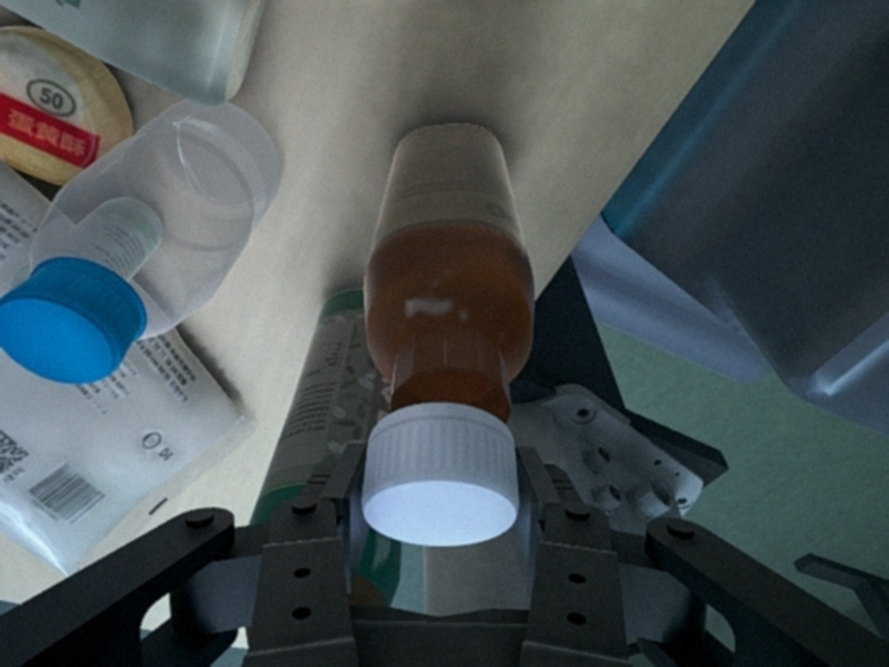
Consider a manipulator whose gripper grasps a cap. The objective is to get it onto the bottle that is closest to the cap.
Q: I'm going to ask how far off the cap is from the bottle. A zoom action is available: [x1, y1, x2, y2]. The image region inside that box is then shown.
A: [320, 300, 590, 570]
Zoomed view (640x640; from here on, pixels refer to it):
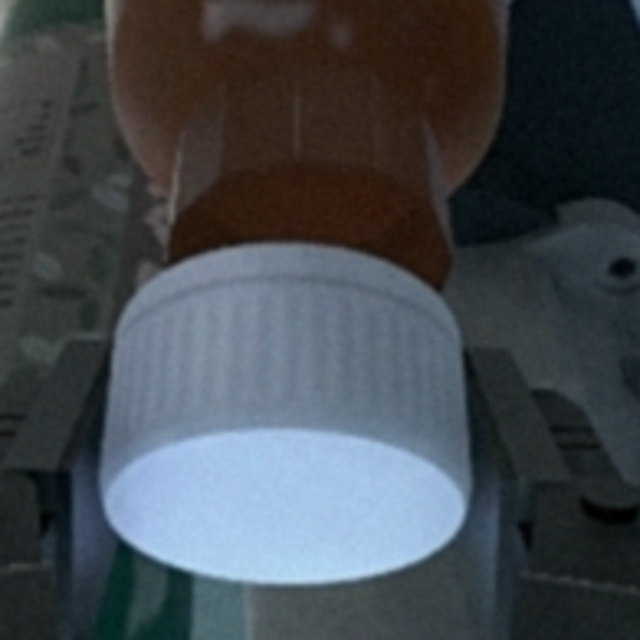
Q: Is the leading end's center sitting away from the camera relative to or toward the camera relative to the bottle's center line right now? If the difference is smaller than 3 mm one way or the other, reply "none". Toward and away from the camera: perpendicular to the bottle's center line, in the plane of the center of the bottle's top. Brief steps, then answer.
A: Leading end at [288, 336], bottle at [307, 265]
Gap along the axis ≈ 5.7 mm
Pushed straight on, it lands at [288, 298]
Its miss has a component of 33.1 px away from the camera
Scale that way ≈ 6.05 px/mm
Offset = 33.1 / 6.05 = 5.5 mm
So: away
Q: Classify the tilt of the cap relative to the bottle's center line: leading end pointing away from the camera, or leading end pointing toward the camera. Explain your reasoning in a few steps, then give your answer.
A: If it were straight, the cap would be seen about 49° from end-on
It's seen about 59° from end-on
Its rear end leans 59 - 49 = 10° away from the camera, so its leading end points toward the camera
So: toward
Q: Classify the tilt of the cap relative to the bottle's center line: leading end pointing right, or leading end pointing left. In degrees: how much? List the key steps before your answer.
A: Leading end at [288, 336]
20 mm back along its center line: [284, 506]
If it were straight, that would be at [286, 488]
The difference has a component of 1.6 px left
At about 9.79 px/mm, that's 1.6 / 9.79 = 0.2 mm
Its rear end leans asin(0.2 / 20) = 1° that way, so its leading end points right
So: 1° right
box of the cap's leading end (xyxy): [118, 236, 457, 418]
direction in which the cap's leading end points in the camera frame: [0.01, -0.74, 0.67]
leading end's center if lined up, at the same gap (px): [307, 303]
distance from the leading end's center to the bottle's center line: 5.9 mm
